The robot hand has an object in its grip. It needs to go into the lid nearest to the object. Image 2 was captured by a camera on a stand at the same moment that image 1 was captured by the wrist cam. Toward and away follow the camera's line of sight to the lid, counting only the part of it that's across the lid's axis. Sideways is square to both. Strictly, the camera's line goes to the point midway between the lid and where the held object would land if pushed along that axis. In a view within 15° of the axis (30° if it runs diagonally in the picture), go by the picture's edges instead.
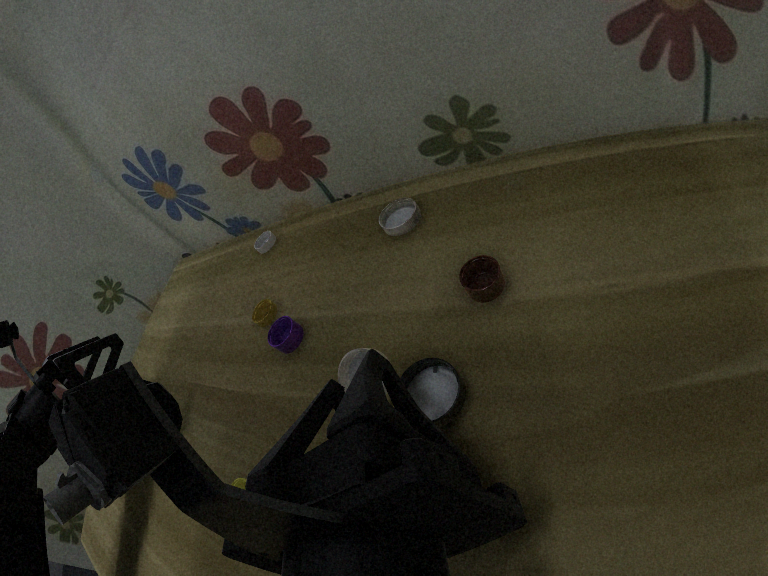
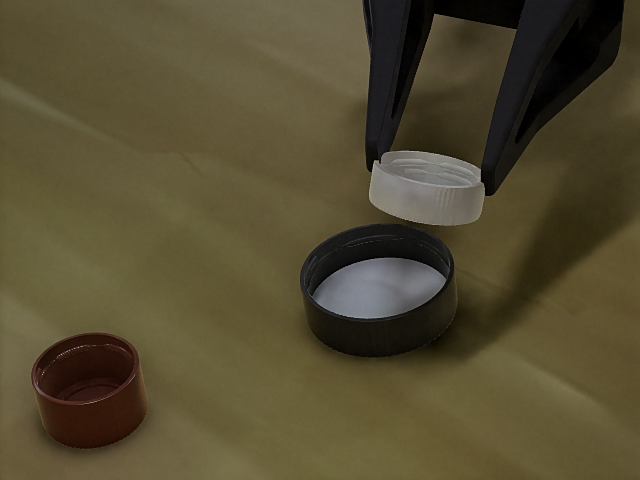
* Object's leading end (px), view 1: (370, 374)
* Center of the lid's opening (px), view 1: (426, 389)
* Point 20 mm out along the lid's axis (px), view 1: (412, 379)
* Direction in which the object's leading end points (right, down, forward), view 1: [0.46, 0.14, 0.88]
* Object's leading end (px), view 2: (424, 207)
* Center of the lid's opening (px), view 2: (376, 270)
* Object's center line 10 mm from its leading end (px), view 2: (430, 171)
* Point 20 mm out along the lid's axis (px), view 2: (369, 214)
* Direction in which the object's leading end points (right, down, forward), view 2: [-0.15, 0.94, 0.31]
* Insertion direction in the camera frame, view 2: [0.12, 0.78, 0.61]
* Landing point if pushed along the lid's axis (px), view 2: (434, 299)
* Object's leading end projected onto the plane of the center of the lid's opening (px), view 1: (395, 391)
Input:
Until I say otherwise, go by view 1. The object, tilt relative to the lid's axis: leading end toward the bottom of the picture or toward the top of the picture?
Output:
Up
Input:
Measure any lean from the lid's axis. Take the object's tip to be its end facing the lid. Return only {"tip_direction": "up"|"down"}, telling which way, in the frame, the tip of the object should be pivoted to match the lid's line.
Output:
{"tip_direction": "down"}
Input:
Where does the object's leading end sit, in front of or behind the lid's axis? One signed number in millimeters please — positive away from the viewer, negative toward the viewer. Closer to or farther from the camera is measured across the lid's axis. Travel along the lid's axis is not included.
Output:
18
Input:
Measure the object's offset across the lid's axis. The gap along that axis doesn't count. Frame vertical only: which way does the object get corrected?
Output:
Toward the top
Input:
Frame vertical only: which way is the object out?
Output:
Toward the bottom
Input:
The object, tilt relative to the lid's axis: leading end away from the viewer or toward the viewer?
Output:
Away
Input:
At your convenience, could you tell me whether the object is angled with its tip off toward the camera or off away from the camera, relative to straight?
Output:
Away
